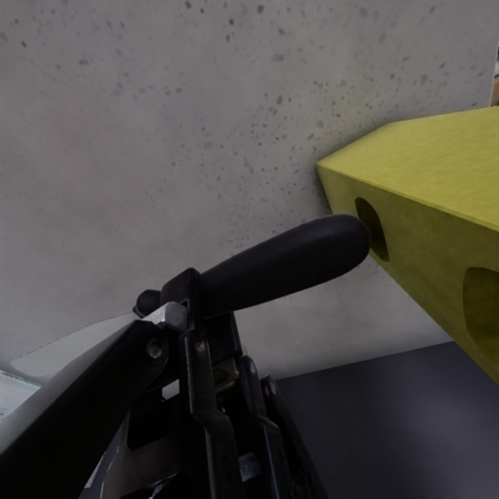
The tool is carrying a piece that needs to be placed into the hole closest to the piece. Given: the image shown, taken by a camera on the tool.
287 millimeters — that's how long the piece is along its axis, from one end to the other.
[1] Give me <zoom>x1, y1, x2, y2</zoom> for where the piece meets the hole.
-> <zoom>180, 80, 470, 370</zoom>
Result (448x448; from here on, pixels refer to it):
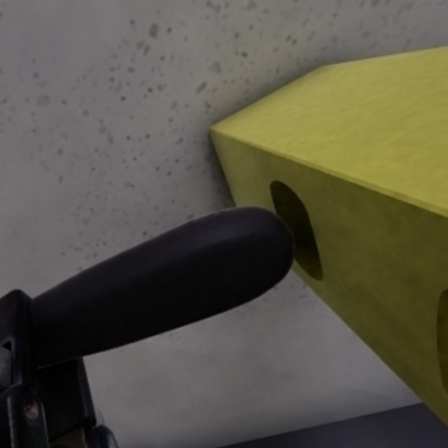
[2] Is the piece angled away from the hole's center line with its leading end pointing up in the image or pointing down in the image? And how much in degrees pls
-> Down, 1°
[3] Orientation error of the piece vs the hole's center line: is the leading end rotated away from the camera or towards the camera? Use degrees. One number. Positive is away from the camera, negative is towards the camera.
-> -1
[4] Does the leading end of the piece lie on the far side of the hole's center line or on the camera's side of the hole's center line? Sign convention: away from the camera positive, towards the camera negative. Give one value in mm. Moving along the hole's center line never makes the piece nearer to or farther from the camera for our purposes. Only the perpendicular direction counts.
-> -2.6
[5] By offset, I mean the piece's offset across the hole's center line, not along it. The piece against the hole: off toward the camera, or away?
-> toward the camera
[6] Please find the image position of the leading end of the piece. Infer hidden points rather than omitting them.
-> [290, 232]
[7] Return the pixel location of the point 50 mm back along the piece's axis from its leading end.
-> [130, 296]
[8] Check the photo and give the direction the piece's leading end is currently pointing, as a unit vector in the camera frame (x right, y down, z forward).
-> [0.88, -0.39, -0.29]
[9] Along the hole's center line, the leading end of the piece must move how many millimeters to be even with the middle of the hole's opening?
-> 1.9 mm
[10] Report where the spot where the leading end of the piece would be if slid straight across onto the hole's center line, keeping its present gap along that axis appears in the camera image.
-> [288, 233]
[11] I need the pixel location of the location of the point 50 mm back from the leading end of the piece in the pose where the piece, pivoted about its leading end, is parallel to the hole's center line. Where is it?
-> [130, 298]
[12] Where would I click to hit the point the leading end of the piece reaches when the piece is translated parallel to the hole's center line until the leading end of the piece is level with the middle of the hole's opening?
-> [297, 229]
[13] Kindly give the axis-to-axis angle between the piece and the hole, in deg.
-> 1°
